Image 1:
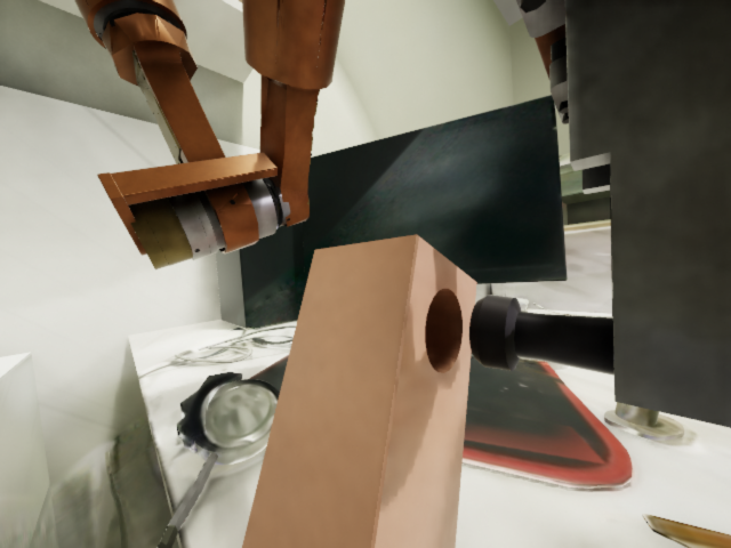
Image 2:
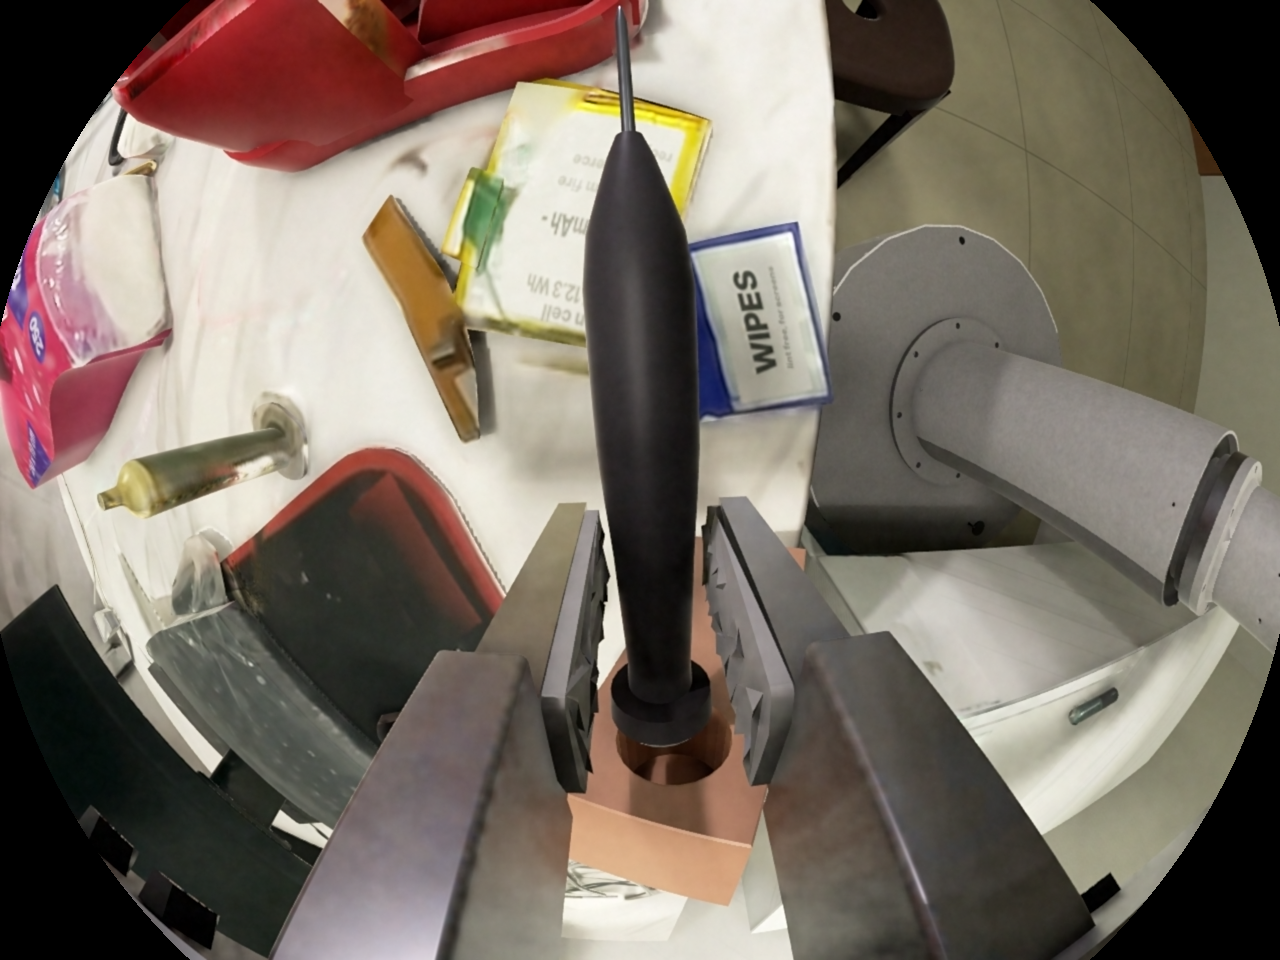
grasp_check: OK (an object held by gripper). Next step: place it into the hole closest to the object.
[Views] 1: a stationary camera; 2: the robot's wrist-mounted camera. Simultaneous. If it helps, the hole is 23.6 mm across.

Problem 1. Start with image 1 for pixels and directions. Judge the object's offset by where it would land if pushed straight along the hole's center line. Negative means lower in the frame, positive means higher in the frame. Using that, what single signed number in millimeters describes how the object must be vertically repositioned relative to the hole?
-1 mm

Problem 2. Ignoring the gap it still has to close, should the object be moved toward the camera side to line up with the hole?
Yes

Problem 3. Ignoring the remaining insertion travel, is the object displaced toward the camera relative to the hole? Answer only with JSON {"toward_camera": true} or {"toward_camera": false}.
{"toward_camera": false}

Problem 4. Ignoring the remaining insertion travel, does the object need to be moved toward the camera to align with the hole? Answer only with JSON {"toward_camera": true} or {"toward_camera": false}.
{"toward_camera": true}
